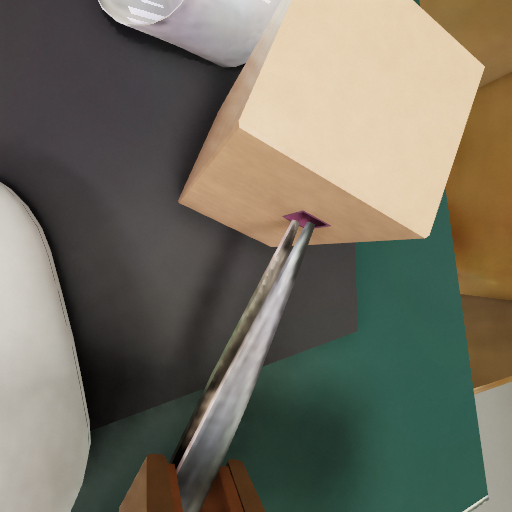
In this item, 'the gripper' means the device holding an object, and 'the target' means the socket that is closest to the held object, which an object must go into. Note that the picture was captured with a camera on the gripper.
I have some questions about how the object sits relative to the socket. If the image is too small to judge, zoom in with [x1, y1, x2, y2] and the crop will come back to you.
[210, 200, 360, 350]
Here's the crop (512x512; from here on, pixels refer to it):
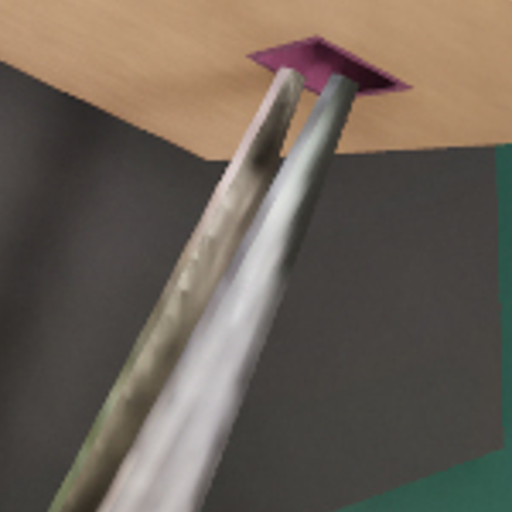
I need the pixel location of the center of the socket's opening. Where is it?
(324, 71)
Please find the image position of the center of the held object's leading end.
(319, 74)
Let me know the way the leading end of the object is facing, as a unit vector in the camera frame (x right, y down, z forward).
[0.41, -0.91, 0.02]
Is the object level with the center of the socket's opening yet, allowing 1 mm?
Yes
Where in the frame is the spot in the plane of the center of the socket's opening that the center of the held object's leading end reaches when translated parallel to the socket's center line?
(321, 68)
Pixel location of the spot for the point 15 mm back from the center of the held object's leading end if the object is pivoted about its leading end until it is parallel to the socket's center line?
(238, 283)
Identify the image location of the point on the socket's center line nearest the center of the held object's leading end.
(321, 77)
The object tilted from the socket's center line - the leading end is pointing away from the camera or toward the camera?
Toward
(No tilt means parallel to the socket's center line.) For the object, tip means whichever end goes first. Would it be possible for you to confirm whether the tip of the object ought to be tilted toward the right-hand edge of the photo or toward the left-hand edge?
It ought to be tilted toward the left-hand edge.
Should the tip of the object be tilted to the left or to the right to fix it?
The tip should be tilted to the left.
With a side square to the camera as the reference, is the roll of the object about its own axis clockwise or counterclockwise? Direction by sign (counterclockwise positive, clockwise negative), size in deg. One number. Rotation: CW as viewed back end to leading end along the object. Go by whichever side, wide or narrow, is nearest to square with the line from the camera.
-35
